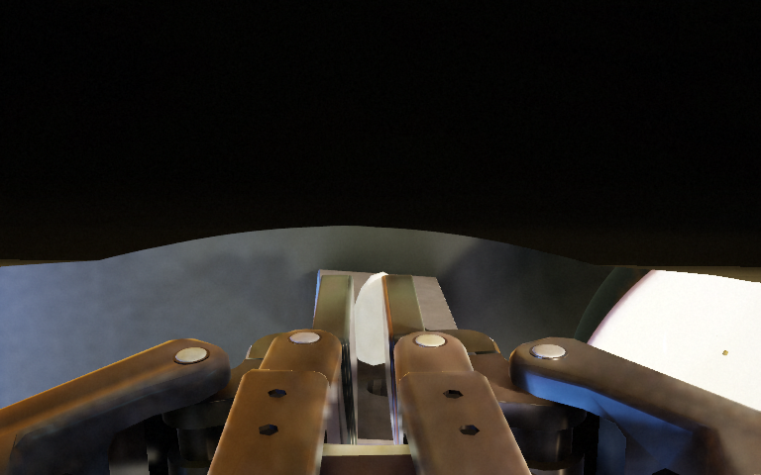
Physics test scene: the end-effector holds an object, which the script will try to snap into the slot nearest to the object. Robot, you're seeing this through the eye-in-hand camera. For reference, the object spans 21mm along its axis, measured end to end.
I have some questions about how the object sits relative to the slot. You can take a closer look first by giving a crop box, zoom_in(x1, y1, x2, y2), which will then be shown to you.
zoom_in(250, 245, 480, 475)
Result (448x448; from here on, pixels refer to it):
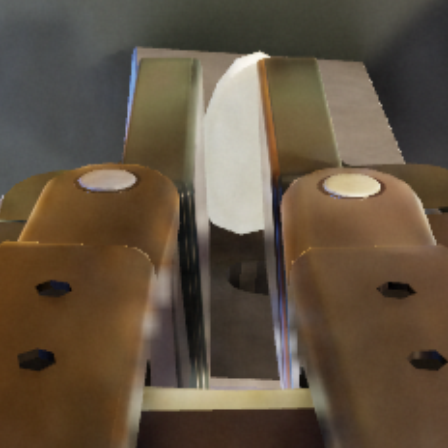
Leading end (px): (240, 233)
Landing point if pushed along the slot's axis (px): (237, 256)

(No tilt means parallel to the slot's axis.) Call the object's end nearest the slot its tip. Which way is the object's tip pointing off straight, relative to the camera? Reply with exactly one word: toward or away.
toward

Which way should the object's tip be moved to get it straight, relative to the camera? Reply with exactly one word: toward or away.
away
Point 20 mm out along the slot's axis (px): (323, 112)

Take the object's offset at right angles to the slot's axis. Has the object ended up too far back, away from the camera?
Yes
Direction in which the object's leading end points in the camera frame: [-0.10, 0.98, 0.19]
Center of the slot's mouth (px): (301, 279)
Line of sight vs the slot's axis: 62°
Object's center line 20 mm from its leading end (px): (258, 59)
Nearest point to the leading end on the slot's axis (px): (304, 256)
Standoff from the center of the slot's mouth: 3 mm
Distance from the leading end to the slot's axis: 8 mm
